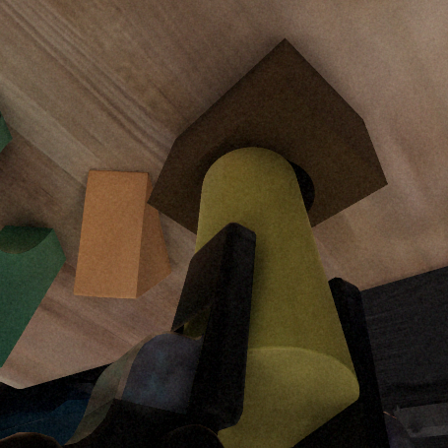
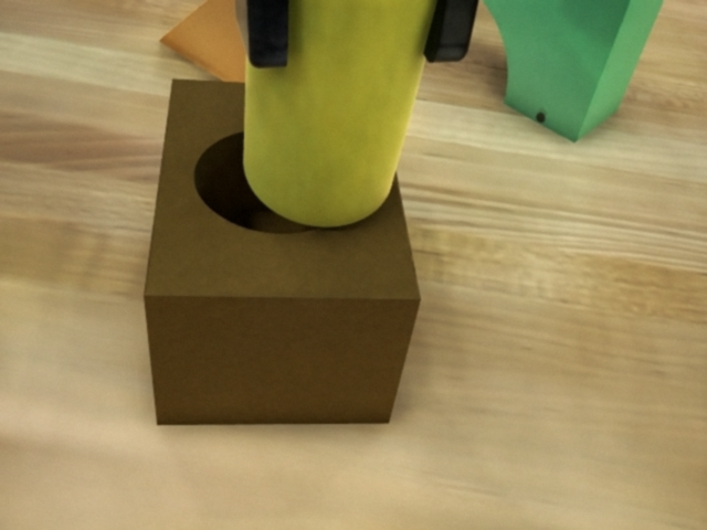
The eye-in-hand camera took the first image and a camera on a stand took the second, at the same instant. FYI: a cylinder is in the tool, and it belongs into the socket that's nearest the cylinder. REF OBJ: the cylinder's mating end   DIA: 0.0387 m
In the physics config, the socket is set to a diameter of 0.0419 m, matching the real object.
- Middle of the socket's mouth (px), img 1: (266, 195)
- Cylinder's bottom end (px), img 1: (249, 188)
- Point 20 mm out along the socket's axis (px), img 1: (264, 232)
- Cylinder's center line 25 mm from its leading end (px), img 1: (253, 232)
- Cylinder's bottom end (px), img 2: (319, 166)
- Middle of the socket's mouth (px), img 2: (276, 177)
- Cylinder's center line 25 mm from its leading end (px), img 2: (331, 93)
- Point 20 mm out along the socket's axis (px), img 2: (280, 112)
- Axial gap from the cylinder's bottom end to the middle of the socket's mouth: 5.3 mm
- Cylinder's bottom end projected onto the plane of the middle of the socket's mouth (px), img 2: (317, 182)
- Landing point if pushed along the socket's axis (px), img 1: (250, 179)

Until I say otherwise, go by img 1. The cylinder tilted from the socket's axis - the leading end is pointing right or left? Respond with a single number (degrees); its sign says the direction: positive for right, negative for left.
-7

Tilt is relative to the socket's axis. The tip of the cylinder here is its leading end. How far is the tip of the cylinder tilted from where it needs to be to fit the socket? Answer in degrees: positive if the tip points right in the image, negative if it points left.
-7°

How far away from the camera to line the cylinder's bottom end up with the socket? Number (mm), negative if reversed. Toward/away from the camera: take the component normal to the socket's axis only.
8.0

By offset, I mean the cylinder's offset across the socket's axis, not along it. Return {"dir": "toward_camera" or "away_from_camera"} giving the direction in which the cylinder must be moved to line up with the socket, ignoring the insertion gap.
{"dir": "away_from_camera"}

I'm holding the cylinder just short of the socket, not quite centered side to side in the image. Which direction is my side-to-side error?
Leftward.

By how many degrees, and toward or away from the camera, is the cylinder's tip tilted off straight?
9 degrees, away from the camera.
